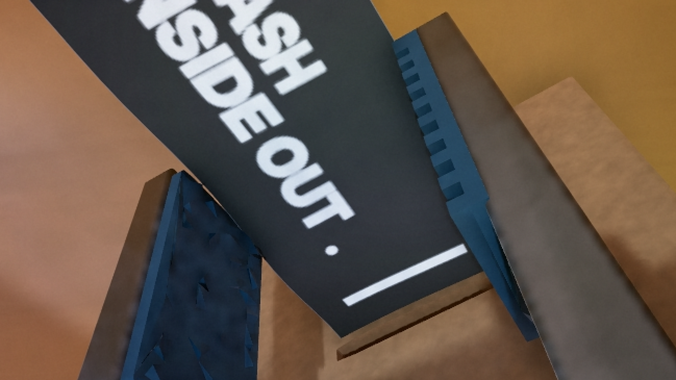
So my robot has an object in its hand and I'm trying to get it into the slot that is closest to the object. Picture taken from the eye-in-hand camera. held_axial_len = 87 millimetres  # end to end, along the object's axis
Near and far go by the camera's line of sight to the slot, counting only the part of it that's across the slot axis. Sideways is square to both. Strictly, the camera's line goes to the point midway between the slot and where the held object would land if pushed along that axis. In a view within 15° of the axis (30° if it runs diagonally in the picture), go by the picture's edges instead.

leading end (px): (423, 299)
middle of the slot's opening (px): (423, 312)
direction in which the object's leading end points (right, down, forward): [0.47, 0.66, 0.59]
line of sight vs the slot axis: 42°
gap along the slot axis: 3.8 mm
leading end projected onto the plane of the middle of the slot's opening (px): (431, 309)
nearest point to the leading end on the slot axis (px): (416, 302)

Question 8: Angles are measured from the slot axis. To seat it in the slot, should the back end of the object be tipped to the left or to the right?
left

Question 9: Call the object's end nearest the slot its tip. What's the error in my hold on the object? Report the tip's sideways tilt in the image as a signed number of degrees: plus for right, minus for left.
-2°

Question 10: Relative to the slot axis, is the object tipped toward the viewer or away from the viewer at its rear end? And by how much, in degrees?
away, 2°
